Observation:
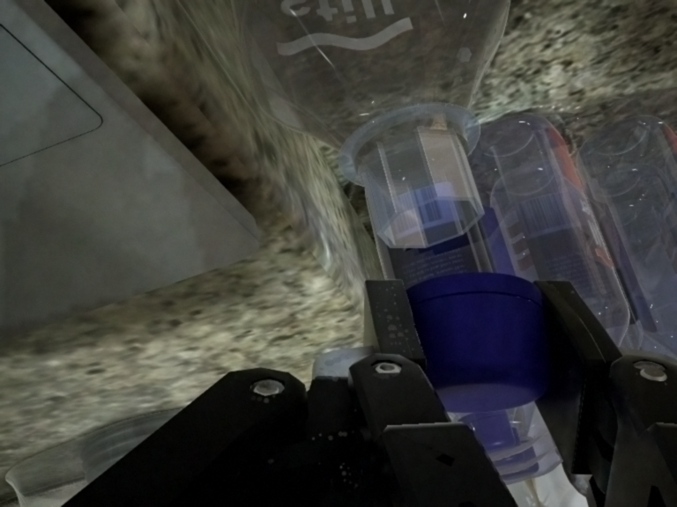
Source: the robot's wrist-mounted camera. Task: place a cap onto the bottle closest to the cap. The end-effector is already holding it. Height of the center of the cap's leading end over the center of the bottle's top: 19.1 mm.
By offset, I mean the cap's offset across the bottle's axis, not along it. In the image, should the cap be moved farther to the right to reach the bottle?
No
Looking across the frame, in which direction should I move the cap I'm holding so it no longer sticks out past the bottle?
To the left.
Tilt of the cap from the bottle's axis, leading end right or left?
Right
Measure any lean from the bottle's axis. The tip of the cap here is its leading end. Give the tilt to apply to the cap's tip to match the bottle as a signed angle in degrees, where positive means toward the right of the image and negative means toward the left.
-11°
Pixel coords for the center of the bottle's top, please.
[431, 223]
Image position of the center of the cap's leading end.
[468, 300]
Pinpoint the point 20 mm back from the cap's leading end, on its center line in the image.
[475, 396]
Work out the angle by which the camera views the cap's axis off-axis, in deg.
69 degrees
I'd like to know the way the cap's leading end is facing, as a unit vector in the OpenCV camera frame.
[-0.01, -0.91, 0.42]
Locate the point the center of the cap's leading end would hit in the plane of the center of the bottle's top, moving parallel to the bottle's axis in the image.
[444, 219]
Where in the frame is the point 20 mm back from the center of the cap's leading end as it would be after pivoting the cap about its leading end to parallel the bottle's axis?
[496, 393]
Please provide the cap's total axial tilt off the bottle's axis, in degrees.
11 degrees
